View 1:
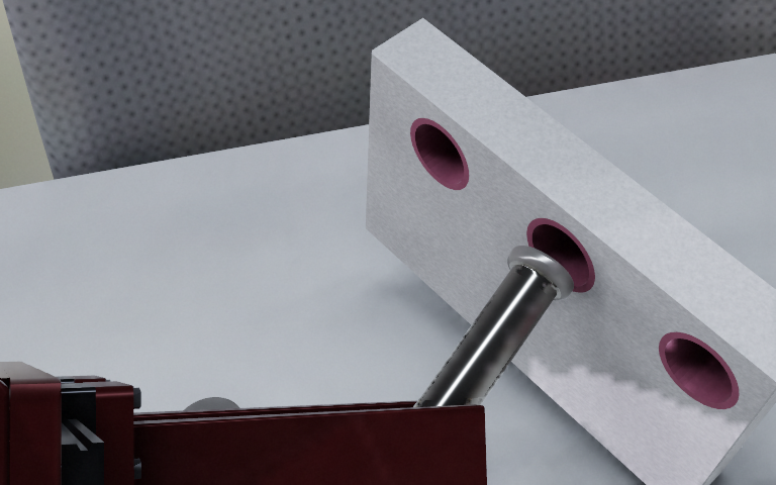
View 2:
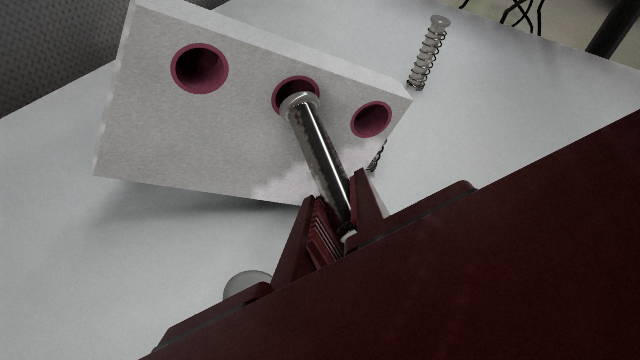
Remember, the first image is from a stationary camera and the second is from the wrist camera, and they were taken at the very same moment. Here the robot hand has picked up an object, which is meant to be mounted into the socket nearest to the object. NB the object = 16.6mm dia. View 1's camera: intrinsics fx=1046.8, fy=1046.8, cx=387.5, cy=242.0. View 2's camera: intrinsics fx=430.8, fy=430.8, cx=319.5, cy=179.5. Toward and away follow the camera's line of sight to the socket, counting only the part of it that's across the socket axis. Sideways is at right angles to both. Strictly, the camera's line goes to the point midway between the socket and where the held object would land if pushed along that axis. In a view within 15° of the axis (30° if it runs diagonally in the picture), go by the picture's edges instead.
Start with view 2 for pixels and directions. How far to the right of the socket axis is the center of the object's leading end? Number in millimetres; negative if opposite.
-0.3
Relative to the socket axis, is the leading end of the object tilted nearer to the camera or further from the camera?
Nearer
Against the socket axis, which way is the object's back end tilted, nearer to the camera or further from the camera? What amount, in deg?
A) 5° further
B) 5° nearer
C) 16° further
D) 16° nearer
C
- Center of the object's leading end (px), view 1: (544, 267)
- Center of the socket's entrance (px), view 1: (560, 255)
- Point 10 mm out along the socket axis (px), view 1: (530, 279)
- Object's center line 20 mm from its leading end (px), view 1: (496, 335)
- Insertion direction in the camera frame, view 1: [0.73, -0.54, 0.41]
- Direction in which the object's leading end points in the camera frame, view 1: [0.58, -0.76, 0.30]
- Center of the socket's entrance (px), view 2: (295, 97)
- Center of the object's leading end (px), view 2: (298, 104)
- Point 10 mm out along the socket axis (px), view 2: (302, 111)
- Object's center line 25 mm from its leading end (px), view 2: (319, 154)
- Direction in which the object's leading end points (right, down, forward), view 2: [-0.35, -0.83, 0.44]
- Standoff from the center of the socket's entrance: 5.0 mm
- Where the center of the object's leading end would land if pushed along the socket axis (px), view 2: (294, 97)
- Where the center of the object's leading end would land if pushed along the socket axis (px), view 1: (558, 255)
